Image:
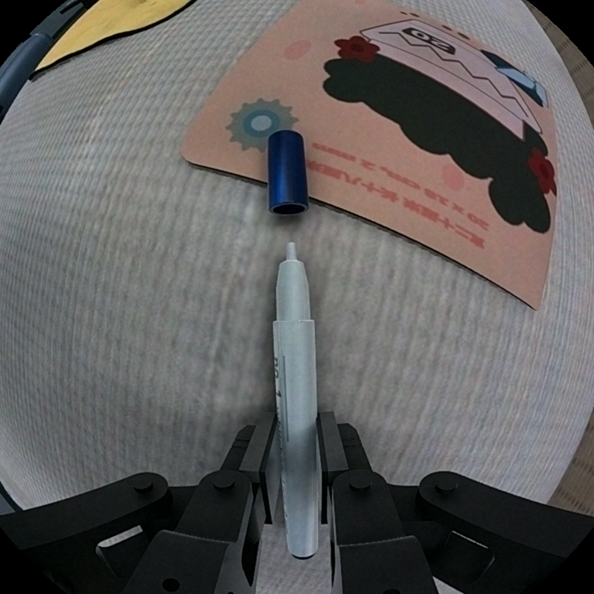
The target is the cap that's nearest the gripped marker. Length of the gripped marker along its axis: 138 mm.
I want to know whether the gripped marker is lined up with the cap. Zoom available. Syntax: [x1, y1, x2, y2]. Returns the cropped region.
[180, 160, 350, 330]
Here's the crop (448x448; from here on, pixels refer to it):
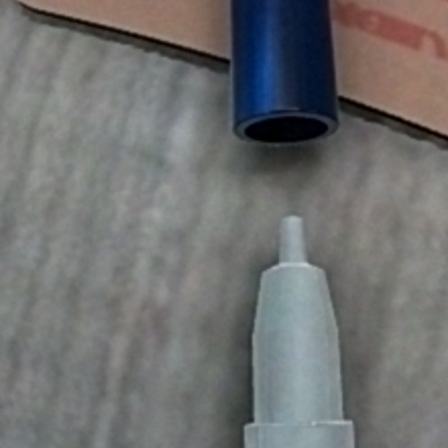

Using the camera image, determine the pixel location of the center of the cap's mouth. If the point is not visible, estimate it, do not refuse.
(286, 130)

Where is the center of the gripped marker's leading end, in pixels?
(291, 219)

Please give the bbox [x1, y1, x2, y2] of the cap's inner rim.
[244, 116, 328, 143]

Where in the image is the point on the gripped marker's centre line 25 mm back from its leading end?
(298, 412)

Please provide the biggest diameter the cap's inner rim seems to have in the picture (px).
84 px

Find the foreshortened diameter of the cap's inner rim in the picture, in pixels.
27 px

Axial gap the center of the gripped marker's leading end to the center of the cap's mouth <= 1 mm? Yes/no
No

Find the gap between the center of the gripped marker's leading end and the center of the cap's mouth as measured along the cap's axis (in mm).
13.1 mm

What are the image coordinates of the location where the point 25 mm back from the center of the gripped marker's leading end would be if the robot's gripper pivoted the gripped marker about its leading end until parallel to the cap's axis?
(301, 411)

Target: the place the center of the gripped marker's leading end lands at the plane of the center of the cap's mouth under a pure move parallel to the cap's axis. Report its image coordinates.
(286, 124)

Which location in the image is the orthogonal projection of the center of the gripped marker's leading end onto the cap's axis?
(291, 222)

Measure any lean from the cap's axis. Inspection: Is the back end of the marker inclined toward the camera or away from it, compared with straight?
The back end is inclined 5° toward the camera.

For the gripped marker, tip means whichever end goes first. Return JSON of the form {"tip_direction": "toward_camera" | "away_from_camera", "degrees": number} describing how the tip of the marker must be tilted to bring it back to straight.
{"tip_direction": "toward_camera", "degrees": 5}

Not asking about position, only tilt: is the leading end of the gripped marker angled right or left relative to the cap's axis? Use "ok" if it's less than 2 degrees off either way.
ok

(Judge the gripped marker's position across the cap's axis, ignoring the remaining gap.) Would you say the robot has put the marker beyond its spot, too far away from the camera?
No

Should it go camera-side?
No.
